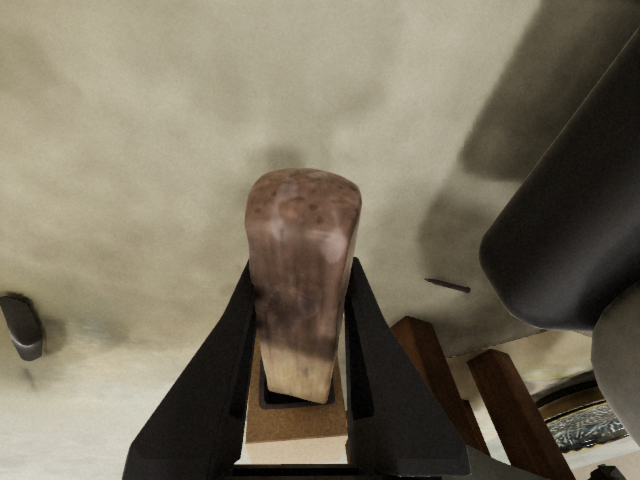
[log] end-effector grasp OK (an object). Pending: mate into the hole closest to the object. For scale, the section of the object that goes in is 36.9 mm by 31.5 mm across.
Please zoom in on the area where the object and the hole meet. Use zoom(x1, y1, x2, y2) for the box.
zoom(140, 180, 430, 470)
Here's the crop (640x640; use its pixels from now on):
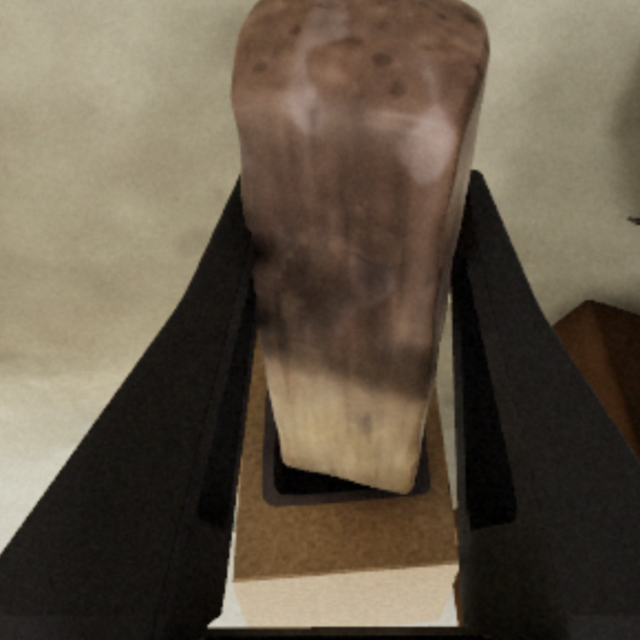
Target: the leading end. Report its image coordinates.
(358, 426)
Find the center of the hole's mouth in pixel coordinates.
(344, 429)
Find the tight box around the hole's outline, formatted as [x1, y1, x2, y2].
[272, 370, 420, 496]
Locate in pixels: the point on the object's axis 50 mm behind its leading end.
(359, 341)
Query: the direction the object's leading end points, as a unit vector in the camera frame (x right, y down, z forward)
[-0.04, 0.68, 0.73]
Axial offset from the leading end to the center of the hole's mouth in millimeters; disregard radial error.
2.2 mm
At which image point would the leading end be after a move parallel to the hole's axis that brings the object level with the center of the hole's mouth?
(358, 429)
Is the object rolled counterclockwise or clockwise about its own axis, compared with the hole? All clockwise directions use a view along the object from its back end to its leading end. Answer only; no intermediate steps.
Clockwise
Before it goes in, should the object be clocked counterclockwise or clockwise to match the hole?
counterclockwise
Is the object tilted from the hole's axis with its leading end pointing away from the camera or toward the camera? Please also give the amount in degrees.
Away, 3.2 degrees
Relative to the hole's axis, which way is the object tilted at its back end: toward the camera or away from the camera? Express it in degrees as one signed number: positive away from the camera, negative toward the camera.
-3.2
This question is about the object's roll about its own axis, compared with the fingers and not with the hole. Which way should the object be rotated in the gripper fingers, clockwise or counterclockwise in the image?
Counterclockwise
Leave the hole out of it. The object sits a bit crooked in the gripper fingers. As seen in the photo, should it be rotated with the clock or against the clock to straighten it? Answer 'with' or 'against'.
against
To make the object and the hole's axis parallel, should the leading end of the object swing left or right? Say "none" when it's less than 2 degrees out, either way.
none
